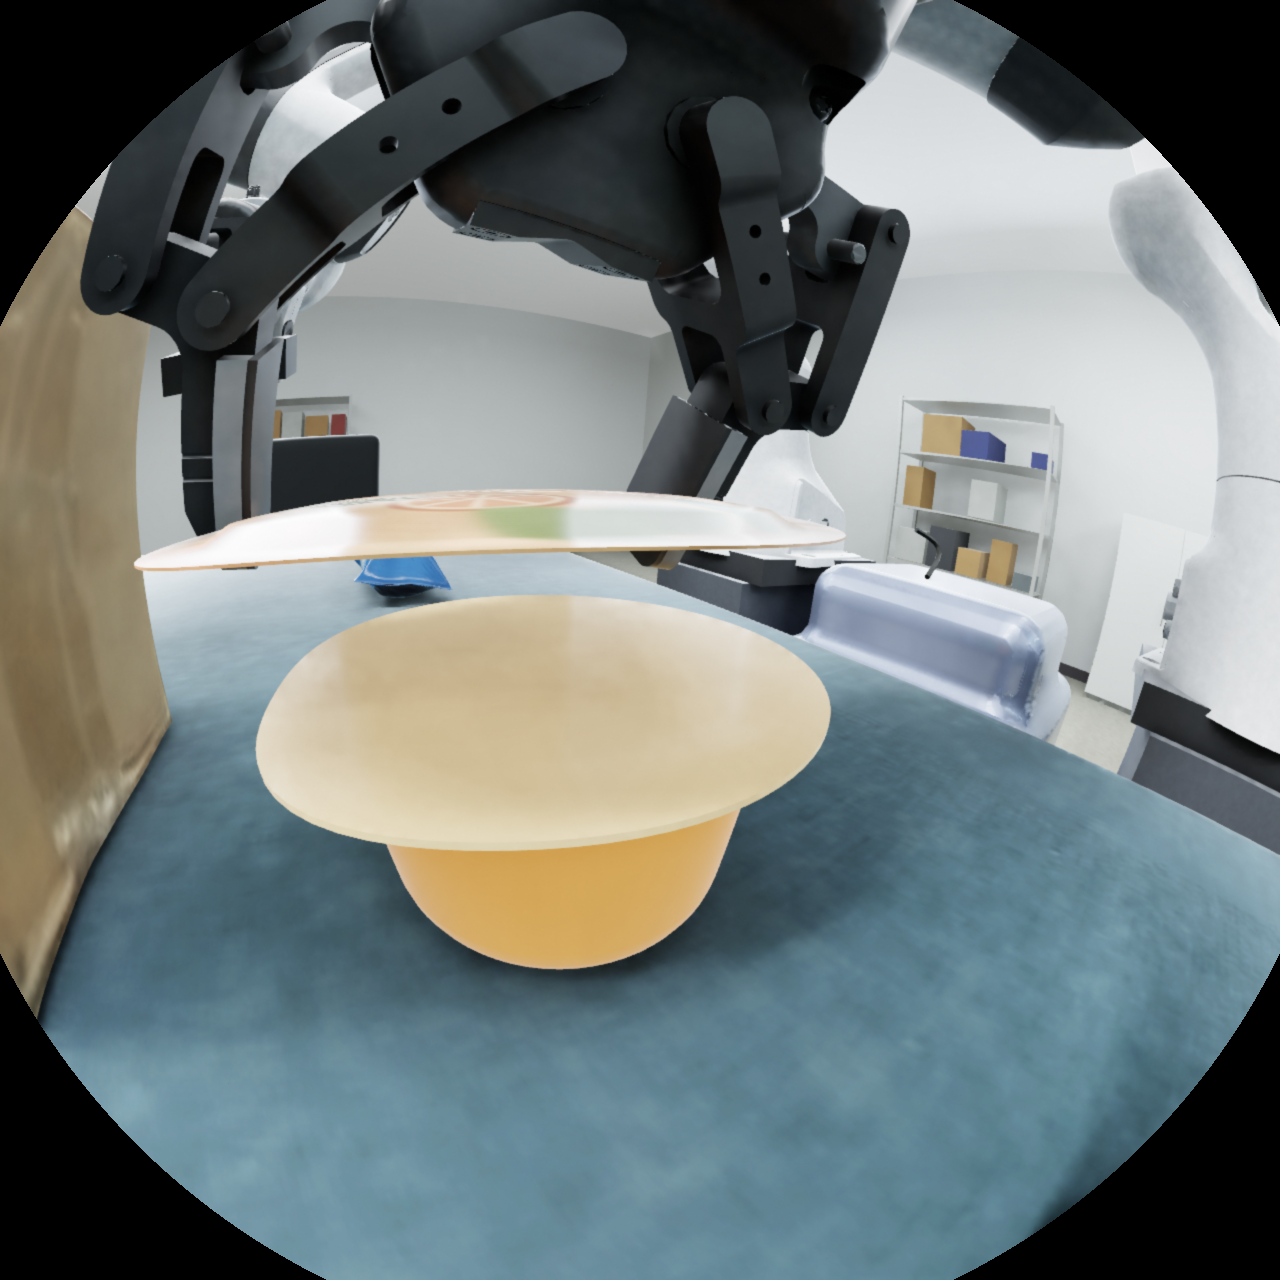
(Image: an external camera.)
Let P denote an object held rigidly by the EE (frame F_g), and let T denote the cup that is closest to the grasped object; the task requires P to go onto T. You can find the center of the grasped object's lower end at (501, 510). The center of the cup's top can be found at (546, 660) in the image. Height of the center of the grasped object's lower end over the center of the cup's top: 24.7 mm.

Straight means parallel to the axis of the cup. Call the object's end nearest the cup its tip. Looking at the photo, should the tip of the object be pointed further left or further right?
It should be pointed further left.
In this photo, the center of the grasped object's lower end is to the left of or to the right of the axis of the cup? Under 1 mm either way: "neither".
Left
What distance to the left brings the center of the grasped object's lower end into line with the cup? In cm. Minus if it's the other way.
-0.73
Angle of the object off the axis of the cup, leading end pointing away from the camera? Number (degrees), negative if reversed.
0
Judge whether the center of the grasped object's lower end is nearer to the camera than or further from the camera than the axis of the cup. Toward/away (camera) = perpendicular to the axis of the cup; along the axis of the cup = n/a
Nearer
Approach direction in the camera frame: [-0.07, 0.95, 0.31]
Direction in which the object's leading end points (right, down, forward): [-0.05, 0.95, 0.31]
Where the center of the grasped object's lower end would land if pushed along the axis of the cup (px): (501, 672)
